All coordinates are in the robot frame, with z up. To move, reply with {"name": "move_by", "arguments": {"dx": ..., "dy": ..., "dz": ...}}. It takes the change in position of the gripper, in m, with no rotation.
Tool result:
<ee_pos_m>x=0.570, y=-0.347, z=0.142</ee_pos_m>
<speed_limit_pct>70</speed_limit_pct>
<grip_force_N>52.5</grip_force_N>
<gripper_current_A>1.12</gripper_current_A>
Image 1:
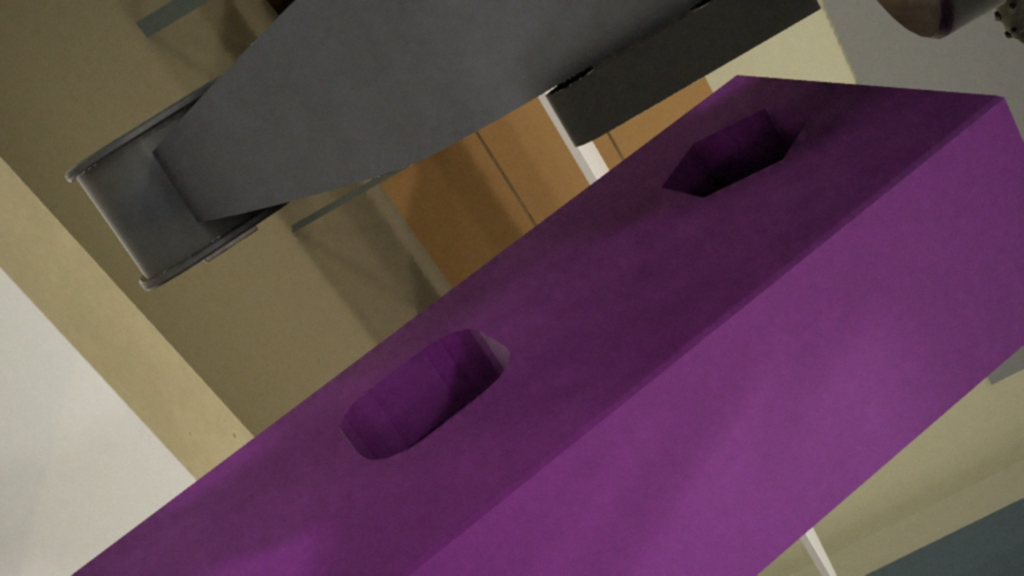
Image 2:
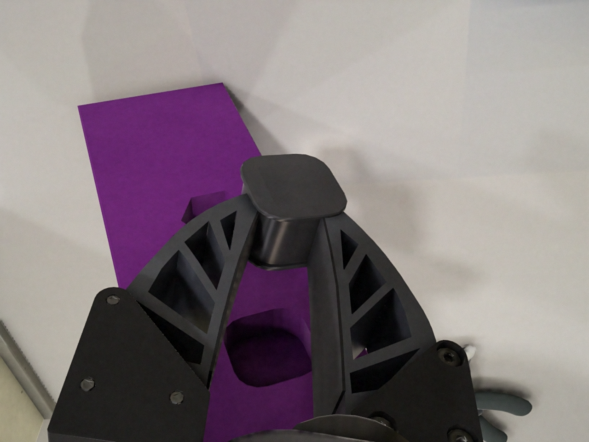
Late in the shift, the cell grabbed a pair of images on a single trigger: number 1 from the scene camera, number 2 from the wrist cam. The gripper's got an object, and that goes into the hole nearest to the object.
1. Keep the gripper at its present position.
{"name": "move_by", "arguments": {"dx": 0.000, "dy": 0.000, "dz": 0.000}}
